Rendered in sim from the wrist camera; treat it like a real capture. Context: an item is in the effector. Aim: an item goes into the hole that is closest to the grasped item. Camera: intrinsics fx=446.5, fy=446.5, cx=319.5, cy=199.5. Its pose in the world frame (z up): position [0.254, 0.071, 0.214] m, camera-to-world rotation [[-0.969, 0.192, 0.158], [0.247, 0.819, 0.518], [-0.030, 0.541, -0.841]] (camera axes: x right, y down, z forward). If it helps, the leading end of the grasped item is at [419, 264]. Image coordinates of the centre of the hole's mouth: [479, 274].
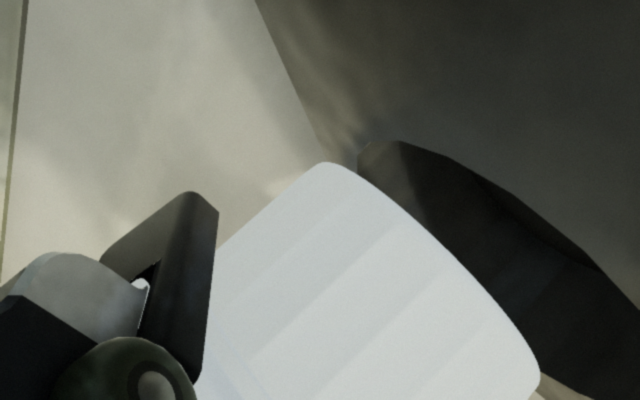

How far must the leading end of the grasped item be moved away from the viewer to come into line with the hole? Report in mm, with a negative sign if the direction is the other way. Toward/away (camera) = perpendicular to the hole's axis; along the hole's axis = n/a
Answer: -11
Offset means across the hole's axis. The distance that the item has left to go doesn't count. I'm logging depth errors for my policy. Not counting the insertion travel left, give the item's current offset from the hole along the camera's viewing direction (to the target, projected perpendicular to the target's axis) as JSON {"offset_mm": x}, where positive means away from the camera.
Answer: {"offset_mm": 11}
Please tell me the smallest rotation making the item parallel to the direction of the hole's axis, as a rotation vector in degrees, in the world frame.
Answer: [3, -4, -2]
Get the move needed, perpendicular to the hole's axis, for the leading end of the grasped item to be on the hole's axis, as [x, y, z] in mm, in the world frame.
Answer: [-6.9, -3.6, 11.9]
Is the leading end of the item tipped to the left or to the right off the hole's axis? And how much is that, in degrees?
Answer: 2° right
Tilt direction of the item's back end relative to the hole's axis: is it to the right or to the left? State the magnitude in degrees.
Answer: 2° left
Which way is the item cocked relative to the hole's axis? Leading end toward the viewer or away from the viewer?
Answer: toward
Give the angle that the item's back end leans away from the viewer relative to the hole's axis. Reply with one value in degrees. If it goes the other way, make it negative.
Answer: 5
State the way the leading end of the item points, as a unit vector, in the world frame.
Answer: [-0.82, -0.32, -0.47]
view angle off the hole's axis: 72°
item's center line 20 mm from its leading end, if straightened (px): [349, 335]
